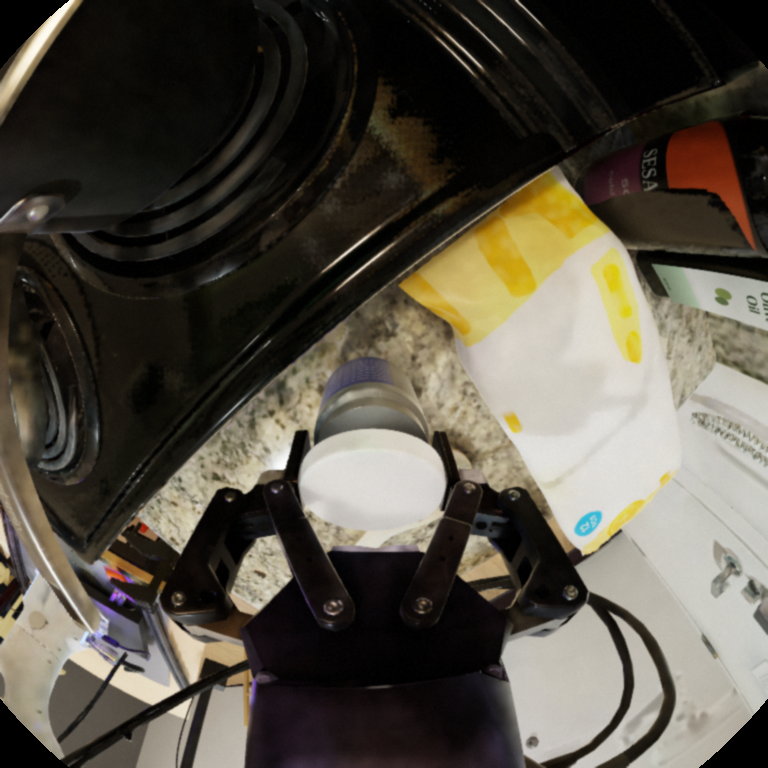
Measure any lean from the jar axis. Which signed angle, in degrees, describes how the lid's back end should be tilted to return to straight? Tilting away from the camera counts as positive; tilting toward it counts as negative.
-19°
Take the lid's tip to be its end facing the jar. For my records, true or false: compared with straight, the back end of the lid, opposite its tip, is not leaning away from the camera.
False
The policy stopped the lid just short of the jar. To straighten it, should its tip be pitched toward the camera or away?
Its tip should be pitched away from the camera.
